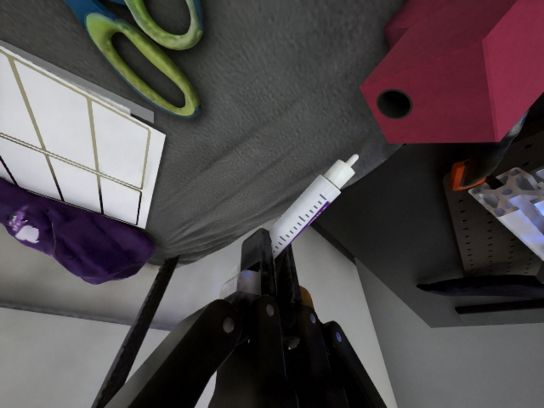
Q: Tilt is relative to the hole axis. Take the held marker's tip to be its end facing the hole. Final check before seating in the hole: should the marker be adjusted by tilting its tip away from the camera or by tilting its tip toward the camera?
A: It should be adjusted by tilting its tip 12° away from the camera.

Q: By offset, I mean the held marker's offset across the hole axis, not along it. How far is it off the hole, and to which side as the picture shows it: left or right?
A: 2.6 mm to the right

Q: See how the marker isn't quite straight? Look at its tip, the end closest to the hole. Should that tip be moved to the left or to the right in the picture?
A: Left

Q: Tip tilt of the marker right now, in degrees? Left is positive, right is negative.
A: -3°

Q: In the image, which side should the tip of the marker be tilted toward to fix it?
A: Left
